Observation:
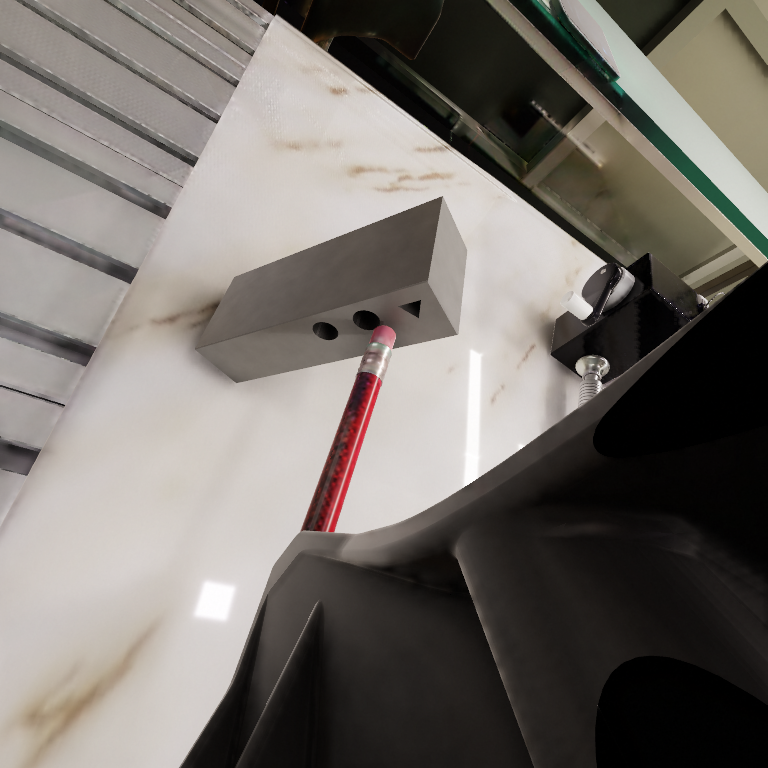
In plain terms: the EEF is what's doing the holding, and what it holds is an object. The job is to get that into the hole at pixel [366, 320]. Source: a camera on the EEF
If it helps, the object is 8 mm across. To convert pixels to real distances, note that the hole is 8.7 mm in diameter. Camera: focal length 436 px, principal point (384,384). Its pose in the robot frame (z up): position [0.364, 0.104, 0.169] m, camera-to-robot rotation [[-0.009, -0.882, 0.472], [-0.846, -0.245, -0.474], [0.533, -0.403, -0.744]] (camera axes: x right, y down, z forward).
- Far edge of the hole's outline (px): (364,329)
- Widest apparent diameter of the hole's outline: 28 px
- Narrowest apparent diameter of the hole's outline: 19 px
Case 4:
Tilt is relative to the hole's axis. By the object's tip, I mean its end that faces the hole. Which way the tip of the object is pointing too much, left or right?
It points too much to the right.
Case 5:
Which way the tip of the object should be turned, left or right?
It should be turned to the left.
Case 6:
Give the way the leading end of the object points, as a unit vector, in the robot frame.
[0.96, -0.29, 0.03]
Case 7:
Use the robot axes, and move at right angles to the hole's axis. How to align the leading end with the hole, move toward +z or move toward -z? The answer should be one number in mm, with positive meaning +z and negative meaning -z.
-2
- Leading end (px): (385,331)
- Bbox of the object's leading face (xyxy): [374, 323, 396, 339]
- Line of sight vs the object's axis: 49°
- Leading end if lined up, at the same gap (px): (365,325)
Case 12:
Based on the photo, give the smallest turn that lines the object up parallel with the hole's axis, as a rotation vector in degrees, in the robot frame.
[0, 1, 4]
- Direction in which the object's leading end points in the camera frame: [0.25, -0.79, 0.57]
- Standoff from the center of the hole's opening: 2 mm
